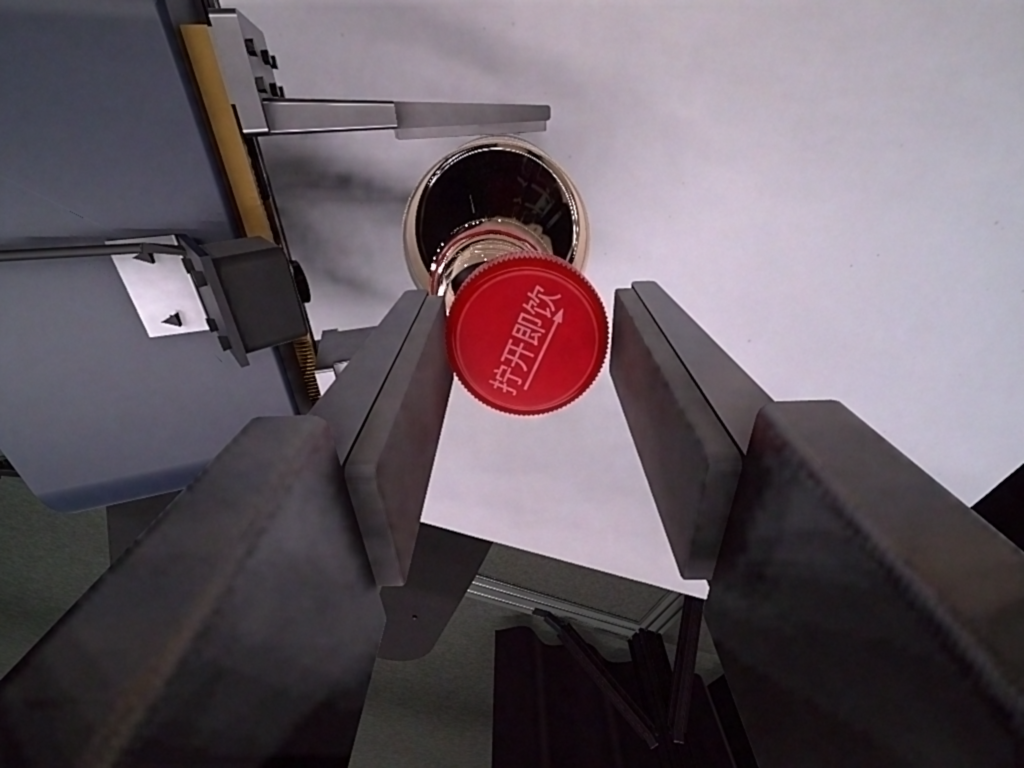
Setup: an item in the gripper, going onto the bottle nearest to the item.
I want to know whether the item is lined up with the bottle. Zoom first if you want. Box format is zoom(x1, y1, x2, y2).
zoom(360, 120, 680, 440)
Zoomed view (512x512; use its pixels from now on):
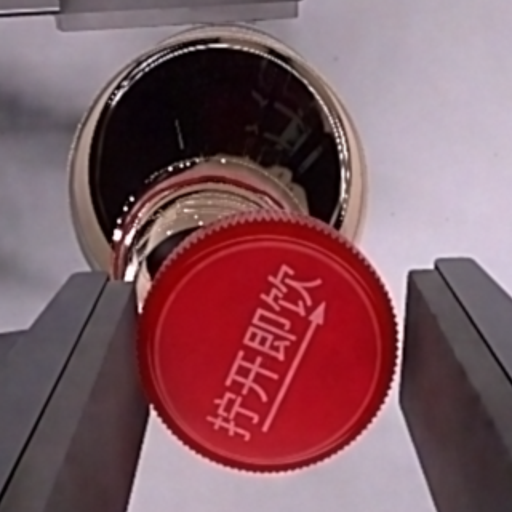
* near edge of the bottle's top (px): [208, 212]
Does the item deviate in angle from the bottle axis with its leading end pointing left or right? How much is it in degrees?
right, 1 deg
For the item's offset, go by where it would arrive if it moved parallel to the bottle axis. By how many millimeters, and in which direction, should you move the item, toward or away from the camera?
0.8 mm away from the camera
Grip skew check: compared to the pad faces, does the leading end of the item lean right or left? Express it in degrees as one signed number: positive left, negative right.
0
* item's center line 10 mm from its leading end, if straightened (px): [268, 366]
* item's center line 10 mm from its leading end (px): [266, 351]
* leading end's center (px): [265, 331]
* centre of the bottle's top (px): [210, 303]
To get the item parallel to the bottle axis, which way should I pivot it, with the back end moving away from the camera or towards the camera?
away
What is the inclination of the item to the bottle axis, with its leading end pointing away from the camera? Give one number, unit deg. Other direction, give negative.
10
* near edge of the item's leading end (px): [267, 208]
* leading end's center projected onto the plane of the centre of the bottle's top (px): [262, 298]
